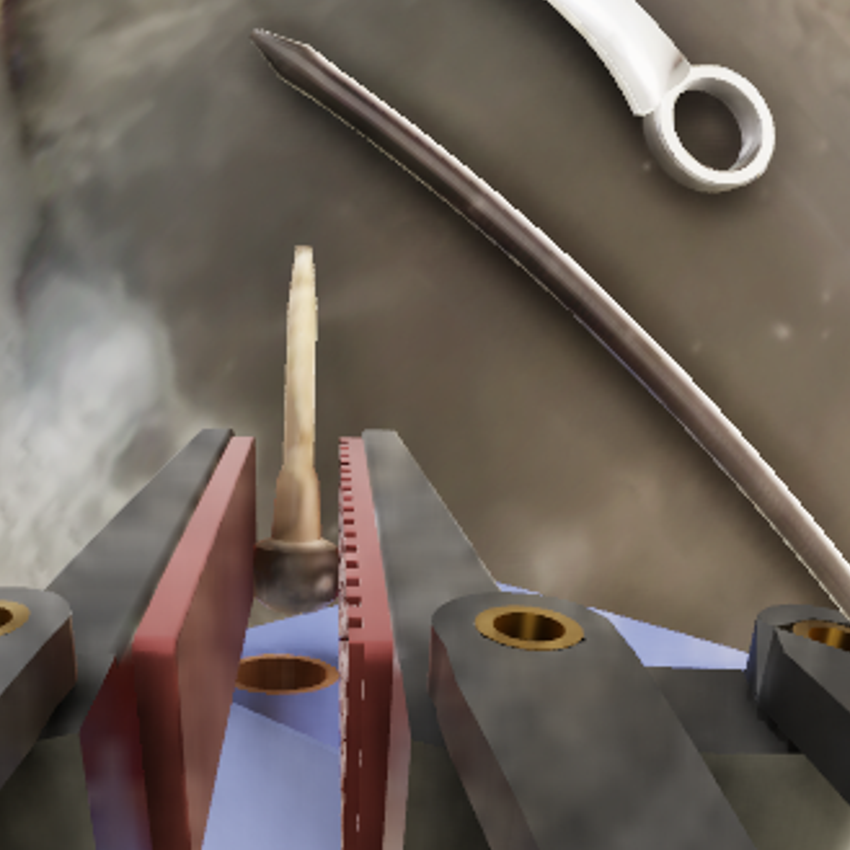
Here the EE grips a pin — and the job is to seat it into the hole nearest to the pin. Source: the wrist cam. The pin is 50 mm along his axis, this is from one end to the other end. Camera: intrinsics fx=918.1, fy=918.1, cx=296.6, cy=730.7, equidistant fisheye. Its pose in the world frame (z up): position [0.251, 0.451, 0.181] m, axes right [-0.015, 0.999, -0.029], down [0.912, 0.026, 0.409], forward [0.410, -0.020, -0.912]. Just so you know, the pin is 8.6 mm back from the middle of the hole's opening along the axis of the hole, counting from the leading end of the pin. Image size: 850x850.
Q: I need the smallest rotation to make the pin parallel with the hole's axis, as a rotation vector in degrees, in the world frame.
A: [0, 1, 1]
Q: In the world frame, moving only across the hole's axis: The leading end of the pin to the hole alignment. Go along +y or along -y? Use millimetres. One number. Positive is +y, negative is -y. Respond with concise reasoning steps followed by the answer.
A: Move right ≈ -2.0 mm, along [0.00, 1.00, -0.04]
Move farther from the camera ≈ -2.7 mm, along [0.00, -0.04, -1.00]
y: -2.0 × 1.0 + -2.7 × -0.04 = -1.9 mm
Final answer: -1.9
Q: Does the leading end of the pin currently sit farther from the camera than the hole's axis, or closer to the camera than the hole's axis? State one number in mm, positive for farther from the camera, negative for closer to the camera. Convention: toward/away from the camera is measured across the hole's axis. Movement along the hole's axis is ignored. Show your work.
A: Leading end at (294, 608), hole at (279, 673)
Gap along the axis ≈ 8.6 mm
Pushed straight in, it lands at (293, 666)
Its miss has a component of 6.8 px farther from the camera
Scale that way ≈ 2.47 px/mm
Offset = 6.8 / 2.47 = 2.8 mm
Final answer: 2.8
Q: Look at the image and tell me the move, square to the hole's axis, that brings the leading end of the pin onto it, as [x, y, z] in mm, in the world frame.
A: [0.0, -1.9, 2.8]
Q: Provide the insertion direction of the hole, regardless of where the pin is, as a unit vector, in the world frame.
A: [1.00, 0.00, 0.00]
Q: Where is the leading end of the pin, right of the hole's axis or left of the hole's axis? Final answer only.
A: Right
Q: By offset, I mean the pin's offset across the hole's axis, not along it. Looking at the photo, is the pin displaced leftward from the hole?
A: No
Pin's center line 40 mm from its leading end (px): (302, 317)
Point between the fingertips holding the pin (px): (296, 514)
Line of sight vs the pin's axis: 74 degrees
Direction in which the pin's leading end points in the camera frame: [-0.03, 0.92, 0.40]
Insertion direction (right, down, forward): [-0.02, 0.91, 0.41]
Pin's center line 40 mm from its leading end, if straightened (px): (299, 317)
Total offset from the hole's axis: 3.4 mm
